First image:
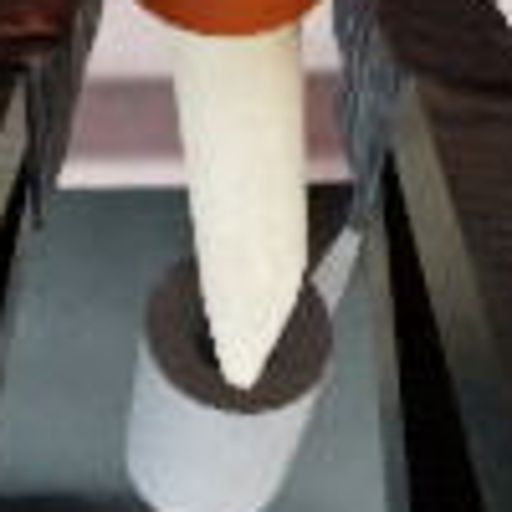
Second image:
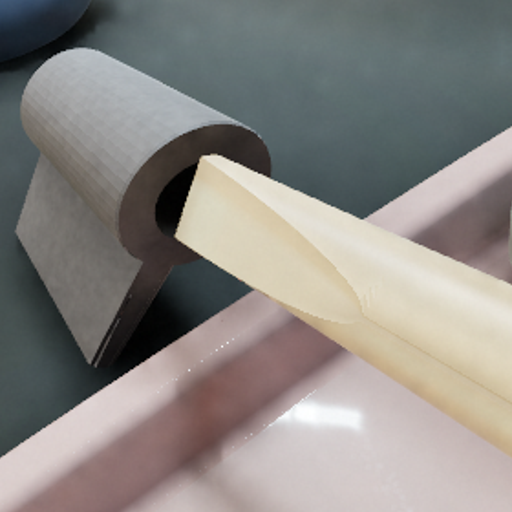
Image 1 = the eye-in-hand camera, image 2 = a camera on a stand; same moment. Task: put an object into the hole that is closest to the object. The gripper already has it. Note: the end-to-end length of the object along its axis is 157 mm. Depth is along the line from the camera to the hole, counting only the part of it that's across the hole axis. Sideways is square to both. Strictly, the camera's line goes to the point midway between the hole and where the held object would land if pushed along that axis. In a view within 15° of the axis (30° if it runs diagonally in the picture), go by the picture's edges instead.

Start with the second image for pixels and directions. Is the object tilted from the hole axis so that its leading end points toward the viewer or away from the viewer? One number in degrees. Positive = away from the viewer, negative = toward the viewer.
-5

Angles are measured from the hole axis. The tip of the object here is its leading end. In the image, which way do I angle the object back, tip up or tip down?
Tip up

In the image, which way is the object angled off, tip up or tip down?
Tip down

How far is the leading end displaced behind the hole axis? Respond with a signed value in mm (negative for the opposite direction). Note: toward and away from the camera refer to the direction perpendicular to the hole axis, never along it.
-4

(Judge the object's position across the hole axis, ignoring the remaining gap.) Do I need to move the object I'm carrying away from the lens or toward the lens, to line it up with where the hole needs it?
I need to move it away from the lens.
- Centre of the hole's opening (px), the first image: [240, 328]
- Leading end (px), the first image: [259, 344]
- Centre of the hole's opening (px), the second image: [195, 200]
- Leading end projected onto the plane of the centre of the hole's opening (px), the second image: [180, 185]
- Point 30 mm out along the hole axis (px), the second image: [380, 348]

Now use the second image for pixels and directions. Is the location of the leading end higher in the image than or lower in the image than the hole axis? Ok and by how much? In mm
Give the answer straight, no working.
0 mm

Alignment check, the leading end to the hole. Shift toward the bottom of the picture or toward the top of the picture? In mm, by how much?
0 mm
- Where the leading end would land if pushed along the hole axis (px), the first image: [255, 355]
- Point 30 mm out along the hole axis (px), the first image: [271, 214]
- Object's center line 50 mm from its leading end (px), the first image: [243, 131]
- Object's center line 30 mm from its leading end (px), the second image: [447, 333]
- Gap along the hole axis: 3 mm
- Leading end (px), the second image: [194, 196]
